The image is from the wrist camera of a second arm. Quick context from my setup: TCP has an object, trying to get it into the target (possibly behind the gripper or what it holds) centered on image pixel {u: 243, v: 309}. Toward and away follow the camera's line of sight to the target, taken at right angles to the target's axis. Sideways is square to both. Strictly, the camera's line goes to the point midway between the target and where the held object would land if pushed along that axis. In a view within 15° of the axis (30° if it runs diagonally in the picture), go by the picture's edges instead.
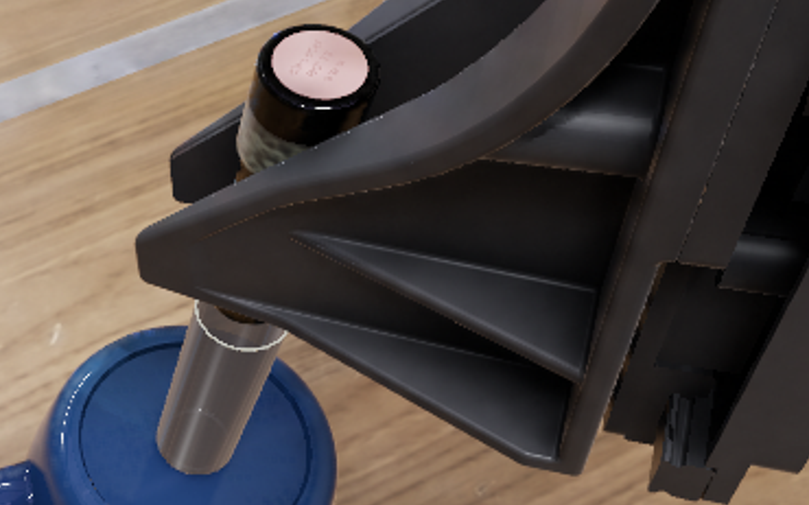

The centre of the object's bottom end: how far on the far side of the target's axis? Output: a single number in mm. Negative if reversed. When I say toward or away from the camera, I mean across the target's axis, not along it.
2
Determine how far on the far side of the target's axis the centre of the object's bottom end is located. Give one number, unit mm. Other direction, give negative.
2
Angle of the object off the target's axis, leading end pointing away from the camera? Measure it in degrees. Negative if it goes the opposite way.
-0.3
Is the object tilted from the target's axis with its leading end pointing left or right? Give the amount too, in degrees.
Right, 1.8°
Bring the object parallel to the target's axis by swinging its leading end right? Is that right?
No
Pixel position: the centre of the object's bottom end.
[249, 292]
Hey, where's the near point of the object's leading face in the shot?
[237, 323]
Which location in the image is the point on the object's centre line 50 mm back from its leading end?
[304, 112]
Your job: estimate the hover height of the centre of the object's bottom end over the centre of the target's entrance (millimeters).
3 mm
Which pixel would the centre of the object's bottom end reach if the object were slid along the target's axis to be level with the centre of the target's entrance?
[246, 300]
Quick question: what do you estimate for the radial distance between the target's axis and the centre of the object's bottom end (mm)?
2 mm
